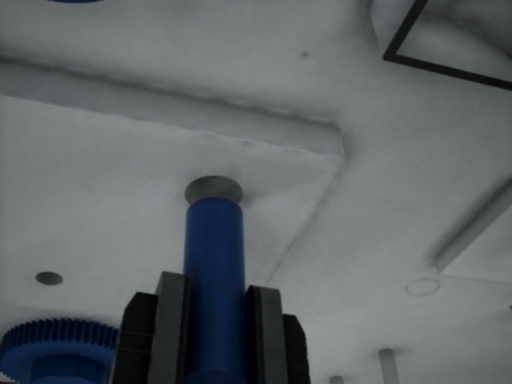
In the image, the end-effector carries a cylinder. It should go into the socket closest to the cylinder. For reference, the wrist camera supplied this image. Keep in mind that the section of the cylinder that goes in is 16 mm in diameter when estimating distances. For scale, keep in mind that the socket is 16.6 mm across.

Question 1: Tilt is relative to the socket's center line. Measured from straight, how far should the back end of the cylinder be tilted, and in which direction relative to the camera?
4°, away from the camera
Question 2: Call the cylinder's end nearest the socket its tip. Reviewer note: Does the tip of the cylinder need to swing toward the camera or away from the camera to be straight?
The tip needs to swing 4° toward the camera.
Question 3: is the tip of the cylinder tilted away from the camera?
yes
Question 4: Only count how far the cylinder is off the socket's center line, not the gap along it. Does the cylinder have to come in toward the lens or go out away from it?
out
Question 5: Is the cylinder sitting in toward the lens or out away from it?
in
